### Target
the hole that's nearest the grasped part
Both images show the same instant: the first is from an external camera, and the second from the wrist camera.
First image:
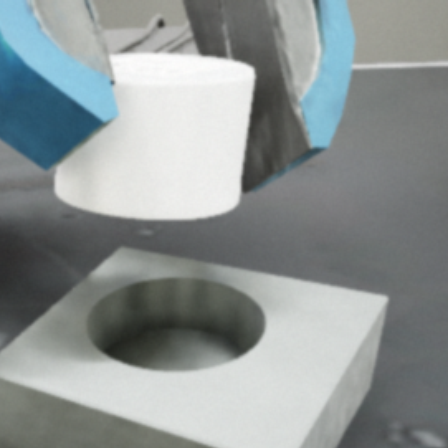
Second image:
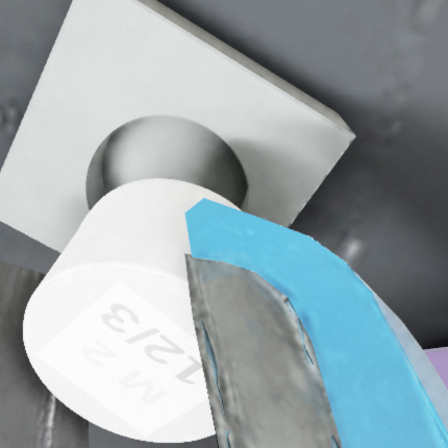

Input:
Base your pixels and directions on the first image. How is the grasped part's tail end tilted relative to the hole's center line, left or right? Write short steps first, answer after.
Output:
Leading end at (145, 193)
20 mm back along its center line: (153, 100)
If it were straight, that would be at (144, 103)
The difference has a component of 9.6 px right
At about 4.81 px/mm, that's 9.6 / 4.81 = 2.0 mm
Its tail end leans asin(2.0 / 20) = 6° that way, so its leading end points left
Final answer: right
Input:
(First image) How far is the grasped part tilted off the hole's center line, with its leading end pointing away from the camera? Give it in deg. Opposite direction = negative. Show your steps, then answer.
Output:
If it were straight, the grasped part would be seen about 67° from end-on
It's seen about 74° from end-on
Its tail end leans 74 - 67 = 7° away from the camera, so its leading end points towards the camera
Final answer: -7
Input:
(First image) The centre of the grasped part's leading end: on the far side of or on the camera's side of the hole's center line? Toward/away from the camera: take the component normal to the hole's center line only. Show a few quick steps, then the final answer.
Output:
The first image: leading end at (145, 193), hole at (173, 320)
The second image: leading end at (173, 267), hole at (166, 197)
Let g be the gap along the axis, d the offset away from the first image's camera, and s the offset to the right in the first image
s ≈ -6.5 mm
In the first image it looks 28.8 mm out along the axis: 0.85 g + 0.53 d + 0.01 s = 28.8
In the second image it looks 12.9 mm out along the axis: 0.39 g + 0.87 d + 0.3 s = 12.9
Solving: g = 32.4 mm, d = 2.6 mm
Final answer: far side
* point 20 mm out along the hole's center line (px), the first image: (174, 247)
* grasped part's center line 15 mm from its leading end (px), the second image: (154, 315)
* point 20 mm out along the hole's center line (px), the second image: (153, 228)
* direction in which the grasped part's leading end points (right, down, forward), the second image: [0.19, -0.50, 0.85]
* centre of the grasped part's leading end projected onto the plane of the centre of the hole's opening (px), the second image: (190, 208)
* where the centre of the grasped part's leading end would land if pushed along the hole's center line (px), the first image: (147, 315)
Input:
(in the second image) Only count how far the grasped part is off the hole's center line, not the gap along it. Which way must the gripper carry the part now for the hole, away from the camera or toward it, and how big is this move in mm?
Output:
Toward the camera, 0.9 mm.
